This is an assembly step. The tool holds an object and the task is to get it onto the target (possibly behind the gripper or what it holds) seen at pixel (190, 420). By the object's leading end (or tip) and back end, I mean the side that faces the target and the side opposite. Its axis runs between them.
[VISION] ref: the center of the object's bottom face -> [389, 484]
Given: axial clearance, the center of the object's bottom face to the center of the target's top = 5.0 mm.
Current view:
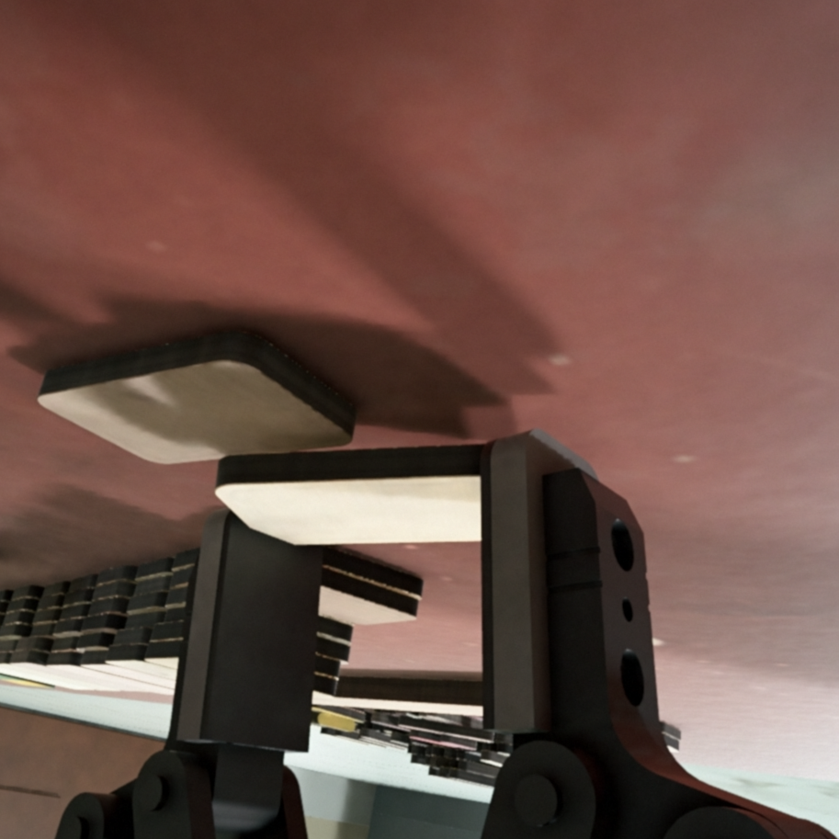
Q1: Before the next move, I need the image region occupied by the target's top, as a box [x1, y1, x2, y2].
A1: [23, 356, 365, 466]

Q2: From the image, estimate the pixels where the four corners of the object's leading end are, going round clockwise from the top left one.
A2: [209, 454], [544, 440], [550, 510], [270, 518]

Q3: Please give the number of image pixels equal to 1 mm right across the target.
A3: 6.4

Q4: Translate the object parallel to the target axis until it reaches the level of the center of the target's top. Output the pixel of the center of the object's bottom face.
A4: [394, 454]

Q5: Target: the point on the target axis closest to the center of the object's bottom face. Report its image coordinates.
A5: [182, 450]

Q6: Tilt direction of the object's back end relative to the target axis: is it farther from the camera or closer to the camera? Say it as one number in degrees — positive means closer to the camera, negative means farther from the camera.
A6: 3

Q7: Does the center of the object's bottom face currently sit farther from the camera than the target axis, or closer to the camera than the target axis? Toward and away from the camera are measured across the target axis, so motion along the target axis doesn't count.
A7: closer

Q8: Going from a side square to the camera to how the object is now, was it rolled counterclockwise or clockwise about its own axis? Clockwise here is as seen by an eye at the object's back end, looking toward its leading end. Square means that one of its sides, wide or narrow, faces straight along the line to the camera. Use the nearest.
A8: counterclockwise

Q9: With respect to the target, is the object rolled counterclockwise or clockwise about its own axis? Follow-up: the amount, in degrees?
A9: 22° clockwise

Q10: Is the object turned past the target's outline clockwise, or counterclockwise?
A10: clockwise

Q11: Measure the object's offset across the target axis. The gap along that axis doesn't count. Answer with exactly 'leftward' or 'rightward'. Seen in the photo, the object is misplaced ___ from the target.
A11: rightward

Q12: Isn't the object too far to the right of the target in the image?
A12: Yes

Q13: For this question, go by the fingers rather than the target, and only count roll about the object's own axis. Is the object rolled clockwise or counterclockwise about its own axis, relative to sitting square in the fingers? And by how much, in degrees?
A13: 27° clockwise
